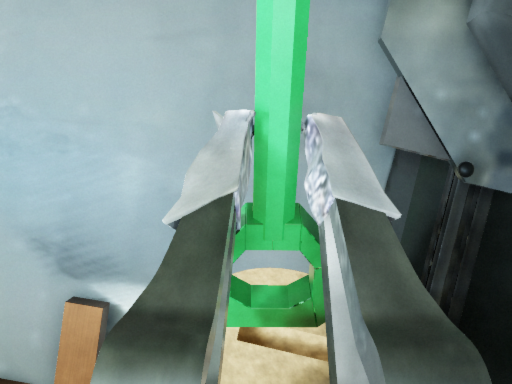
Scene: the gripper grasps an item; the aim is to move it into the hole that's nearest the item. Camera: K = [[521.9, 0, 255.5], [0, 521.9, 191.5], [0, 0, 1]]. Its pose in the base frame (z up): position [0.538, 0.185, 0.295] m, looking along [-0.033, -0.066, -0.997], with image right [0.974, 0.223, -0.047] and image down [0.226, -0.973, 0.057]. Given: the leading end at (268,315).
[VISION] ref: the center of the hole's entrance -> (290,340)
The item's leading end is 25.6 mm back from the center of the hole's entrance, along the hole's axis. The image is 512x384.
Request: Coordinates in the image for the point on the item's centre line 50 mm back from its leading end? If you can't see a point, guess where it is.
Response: (274,192)
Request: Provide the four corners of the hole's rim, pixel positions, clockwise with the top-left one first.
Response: (241,317), (342,340), (341,365), (236,340)
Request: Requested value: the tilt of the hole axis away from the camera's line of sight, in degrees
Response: 42 deg
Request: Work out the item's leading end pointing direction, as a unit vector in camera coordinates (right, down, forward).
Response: [-0.02, 0.83, 0.55]
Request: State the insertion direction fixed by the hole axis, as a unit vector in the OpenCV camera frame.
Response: [-0.17, 0.81, 0.56]
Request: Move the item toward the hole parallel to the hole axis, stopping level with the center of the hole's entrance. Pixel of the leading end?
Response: (255,362)
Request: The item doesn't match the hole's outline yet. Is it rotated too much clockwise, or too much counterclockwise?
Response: It's rotated too much counterclockwise.
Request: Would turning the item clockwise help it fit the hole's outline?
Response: Yes.
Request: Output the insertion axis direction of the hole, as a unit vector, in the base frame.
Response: [0.00, -0.87, -0.50]
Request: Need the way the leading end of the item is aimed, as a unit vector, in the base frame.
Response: [0.15, -0.85, -0.51]
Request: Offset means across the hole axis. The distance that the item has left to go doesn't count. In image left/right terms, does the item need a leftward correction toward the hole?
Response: No
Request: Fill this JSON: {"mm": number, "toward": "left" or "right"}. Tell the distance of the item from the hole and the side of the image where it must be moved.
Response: {"mm": 10, "toward": "right"}
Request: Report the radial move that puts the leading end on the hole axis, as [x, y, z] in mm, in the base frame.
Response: [11.6, 7.1, -12.3]
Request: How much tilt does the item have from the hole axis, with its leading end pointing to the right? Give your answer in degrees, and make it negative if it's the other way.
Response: +9
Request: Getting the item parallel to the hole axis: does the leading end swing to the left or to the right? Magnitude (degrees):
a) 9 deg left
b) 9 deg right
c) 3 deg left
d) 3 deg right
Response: a
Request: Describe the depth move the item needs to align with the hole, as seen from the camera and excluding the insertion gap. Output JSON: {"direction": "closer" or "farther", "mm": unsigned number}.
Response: {"direction": "farther", "mm": 15}
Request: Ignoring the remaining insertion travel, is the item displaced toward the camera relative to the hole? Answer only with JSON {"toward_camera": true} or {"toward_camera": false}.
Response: {"toward_camera": true}
